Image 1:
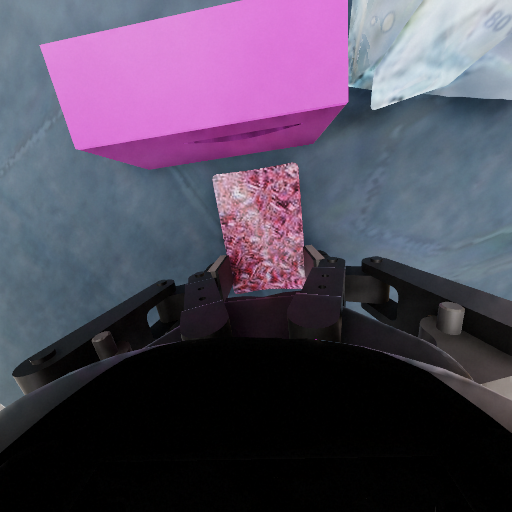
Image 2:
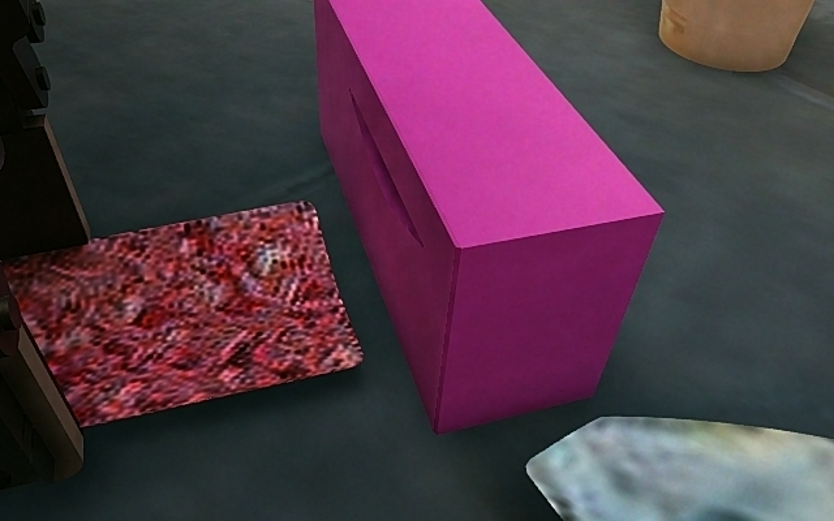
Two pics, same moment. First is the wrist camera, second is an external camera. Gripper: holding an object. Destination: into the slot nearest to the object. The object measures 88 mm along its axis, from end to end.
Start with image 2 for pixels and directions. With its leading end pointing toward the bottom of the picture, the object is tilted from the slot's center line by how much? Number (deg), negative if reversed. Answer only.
-1
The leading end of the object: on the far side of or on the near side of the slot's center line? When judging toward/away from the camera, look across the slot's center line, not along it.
Far side
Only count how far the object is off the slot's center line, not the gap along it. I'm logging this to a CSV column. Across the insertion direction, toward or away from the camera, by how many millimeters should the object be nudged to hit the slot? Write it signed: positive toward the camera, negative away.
16.5
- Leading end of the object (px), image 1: (253, 168)
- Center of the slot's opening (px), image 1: (242, 136)
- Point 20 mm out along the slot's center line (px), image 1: (248, 179)
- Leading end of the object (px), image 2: (337, 280)
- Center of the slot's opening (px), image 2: (380, 171)
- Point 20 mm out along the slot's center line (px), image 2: (287, 185)
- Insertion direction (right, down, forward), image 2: [0.95, -0.17, 0.25]
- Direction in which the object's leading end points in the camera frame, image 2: [0.95, -0.19, 0.25]
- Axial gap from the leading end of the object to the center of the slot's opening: 10.9 mm
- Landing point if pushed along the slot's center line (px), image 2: (382, 272)
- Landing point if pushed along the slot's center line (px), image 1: (251, 150)
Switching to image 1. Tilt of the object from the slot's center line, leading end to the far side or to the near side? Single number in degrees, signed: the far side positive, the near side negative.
-1
